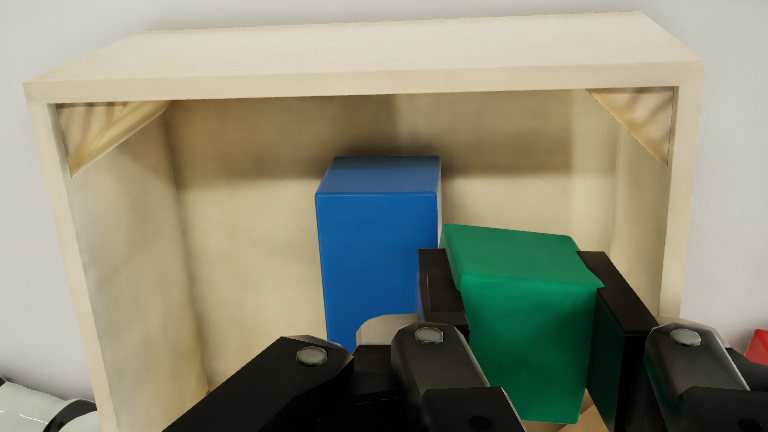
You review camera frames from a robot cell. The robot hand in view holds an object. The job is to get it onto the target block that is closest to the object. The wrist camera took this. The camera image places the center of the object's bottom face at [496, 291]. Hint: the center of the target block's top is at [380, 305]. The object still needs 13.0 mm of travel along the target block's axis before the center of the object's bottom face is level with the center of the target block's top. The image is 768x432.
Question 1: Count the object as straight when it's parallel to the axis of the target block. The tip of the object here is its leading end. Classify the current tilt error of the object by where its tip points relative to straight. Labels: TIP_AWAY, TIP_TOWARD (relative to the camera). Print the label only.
TIP_AWAY

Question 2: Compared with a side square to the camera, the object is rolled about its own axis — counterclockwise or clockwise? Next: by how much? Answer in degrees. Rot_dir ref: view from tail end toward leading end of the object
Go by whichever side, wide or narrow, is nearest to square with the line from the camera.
Clockwise, 30°

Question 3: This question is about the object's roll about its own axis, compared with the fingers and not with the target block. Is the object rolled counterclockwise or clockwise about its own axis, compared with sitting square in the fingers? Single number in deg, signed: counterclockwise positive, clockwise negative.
-6

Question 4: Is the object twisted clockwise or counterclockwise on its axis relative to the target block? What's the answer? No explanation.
Clockwise

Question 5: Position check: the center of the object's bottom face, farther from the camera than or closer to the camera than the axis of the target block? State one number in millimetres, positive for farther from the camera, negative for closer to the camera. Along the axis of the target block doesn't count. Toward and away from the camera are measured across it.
-15.1

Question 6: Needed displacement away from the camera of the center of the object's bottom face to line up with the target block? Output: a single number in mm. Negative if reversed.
15.1

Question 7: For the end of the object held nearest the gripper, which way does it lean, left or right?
right

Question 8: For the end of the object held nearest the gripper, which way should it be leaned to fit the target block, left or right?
left
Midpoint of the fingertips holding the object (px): [506, 290]
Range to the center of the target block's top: 19.9 cm
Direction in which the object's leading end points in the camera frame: [-0.04, -0.33, 0.94]
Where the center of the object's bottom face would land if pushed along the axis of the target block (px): [495, 265]
